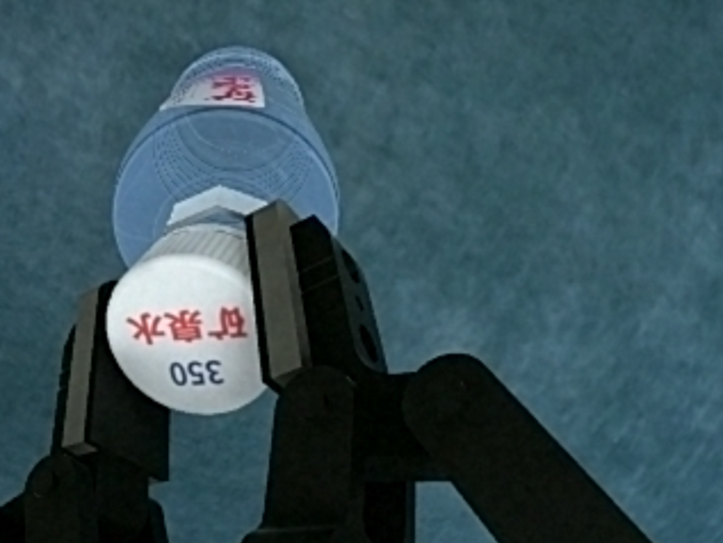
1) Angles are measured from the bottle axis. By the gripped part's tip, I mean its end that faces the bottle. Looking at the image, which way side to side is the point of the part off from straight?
Right
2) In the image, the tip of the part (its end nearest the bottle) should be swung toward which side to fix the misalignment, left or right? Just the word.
left
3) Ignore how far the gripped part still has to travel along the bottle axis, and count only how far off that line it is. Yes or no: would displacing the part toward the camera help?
Yes
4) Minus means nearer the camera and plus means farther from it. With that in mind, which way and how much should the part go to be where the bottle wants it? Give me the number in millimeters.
-4.6 mm
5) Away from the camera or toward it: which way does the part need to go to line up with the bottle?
toward
